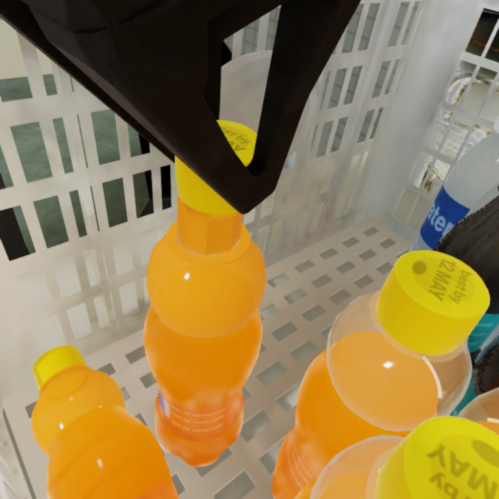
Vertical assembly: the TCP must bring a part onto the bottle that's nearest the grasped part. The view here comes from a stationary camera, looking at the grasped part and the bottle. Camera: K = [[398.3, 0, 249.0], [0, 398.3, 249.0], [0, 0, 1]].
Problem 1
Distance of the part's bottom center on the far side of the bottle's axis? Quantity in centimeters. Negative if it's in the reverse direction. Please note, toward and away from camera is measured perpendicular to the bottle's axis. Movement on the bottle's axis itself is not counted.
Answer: 0.09
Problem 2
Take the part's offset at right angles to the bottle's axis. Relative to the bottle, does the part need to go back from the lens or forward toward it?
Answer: Forward toward the lens, 0.9 mm.
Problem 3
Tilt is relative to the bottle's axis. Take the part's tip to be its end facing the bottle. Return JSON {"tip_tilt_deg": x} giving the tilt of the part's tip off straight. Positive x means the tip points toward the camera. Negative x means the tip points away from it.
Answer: {"tip_tilt_deg": -2}
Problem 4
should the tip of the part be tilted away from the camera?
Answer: no
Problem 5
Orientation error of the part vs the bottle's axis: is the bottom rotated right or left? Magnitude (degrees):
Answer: 3° right
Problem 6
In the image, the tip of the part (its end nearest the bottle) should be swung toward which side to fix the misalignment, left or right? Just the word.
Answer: left
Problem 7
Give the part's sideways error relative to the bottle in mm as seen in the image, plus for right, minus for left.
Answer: +2.4 mm
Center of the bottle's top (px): (210, 201)
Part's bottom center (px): (218, 189)
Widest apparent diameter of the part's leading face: 81 px
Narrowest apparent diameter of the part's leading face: 47 px
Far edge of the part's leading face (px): (219, 166)
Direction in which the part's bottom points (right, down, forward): [-0.06, 0.72, 0.69]
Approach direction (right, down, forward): [-0.11, 0.74, 0.66]
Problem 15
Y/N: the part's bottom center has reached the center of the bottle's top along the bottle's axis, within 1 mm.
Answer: No
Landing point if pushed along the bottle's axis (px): (217, 200)
